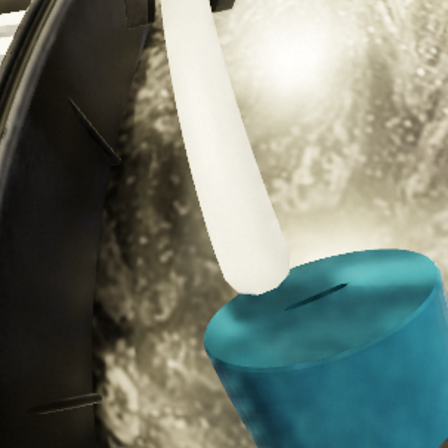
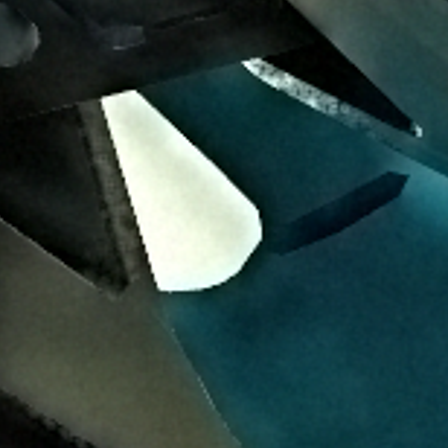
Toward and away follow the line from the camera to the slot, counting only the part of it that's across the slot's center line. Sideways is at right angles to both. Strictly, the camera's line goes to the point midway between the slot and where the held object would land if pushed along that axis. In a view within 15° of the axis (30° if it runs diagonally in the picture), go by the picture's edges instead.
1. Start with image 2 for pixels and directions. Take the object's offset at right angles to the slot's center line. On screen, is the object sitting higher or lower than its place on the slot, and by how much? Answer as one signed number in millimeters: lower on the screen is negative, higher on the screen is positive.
-8.9 mm
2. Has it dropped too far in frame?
Yes
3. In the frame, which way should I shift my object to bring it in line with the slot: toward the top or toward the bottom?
top
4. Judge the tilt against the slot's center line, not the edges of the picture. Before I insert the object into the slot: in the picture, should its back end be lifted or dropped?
Dropped
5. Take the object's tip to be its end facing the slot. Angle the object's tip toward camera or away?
away
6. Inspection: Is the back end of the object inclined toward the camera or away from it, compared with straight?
The back end is inclined 13° away from the camera.
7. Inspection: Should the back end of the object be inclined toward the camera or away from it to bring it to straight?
The back end should be inclined 13° toward the camera.
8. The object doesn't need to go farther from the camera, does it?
No, it doesn't.
